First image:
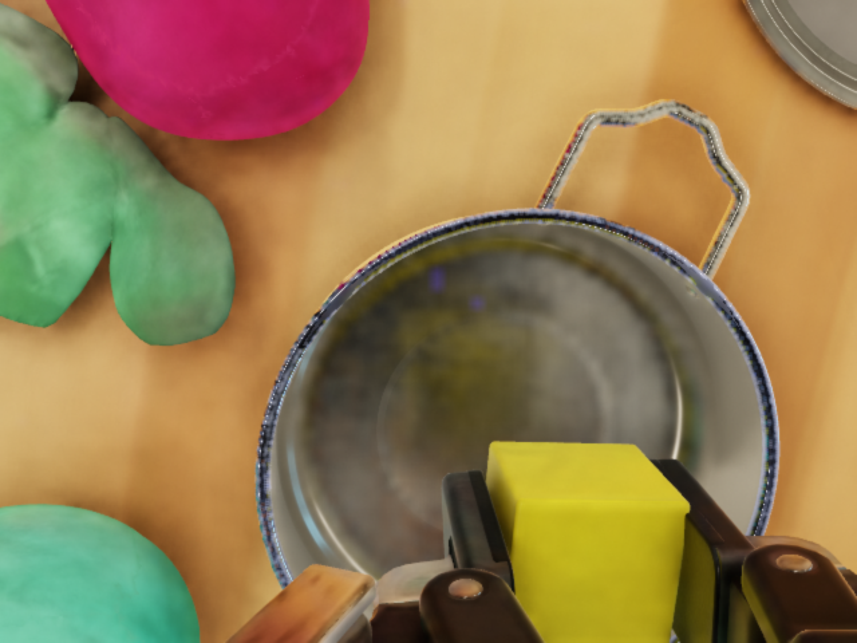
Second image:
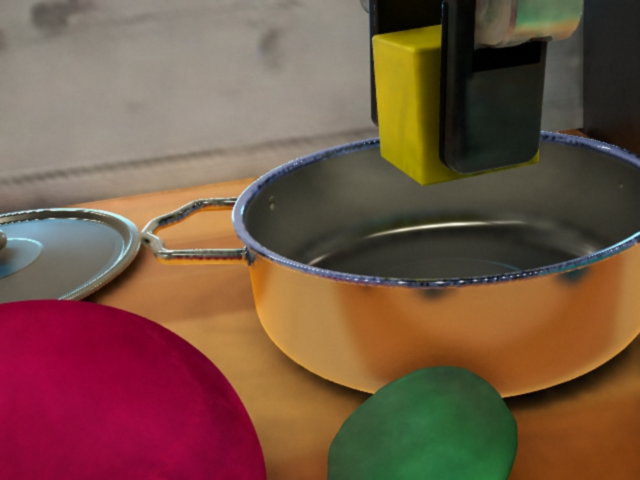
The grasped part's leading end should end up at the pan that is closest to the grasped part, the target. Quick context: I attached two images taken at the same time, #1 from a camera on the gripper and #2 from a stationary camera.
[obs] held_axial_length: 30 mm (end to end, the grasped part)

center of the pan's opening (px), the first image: x=526, y=477
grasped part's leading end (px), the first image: x=554, y=516
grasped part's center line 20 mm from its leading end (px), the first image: x=586, y=563
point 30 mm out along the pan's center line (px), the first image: x=569, y=546
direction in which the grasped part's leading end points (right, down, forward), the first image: [-0.13, -0.18, 0.98]
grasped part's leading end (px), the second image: x=456, y=160
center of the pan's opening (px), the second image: x=442, y=186
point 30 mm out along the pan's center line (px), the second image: x=436, y=56
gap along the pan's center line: 4 mm
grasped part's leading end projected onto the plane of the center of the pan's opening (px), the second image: x=456, y=176
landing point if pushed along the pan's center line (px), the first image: x=549, y=507
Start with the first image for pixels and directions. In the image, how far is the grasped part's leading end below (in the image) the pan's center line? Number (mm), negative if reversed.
+6
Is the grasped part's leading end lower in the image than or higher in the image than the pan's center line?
lower
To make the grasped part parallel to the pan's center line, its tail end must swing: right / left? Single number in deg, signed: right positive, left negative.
-1
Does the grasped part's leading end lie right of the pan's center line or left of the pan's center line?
right
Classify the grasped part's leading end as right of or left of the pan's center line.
right
